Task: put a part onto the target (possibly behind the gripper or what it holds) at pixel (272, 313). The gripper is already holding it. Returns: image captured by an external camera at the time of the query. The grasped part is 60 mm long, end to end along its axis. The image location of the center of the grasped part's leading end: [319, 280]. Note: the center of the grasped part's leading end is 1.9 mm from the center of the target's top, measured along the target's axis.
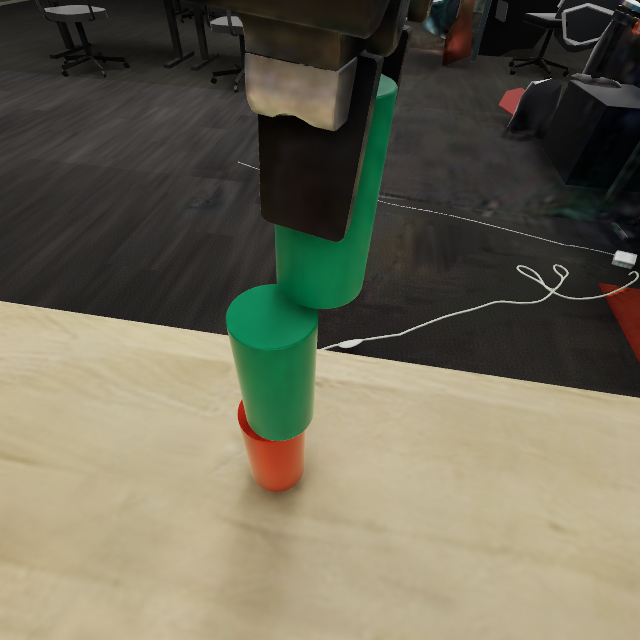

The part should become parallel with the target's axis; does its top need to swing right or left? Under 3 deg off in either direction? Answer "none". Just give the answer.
none
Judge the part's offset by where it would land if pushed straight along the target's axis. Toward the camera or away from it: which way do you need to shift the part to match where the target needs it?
Toward
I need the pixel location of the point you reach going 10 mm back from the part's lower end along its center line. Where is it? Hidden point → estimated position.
[321, 256]
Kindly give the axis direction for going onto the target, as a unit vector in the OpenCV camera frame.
[-0.03, 0.69, 0.73]
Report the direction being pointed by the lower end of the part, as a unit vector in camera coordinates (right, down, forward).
[-0.06, 0.69, 0.72]
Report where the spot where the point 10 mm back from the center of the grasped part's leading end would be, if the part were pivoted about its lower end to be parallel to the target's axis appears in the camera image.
[320, 256]
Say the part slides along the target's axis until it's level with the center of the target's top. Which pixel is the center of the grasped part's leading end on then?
[319, 284]
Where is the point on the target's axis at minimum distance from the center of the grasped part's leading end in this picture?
[271, 309]
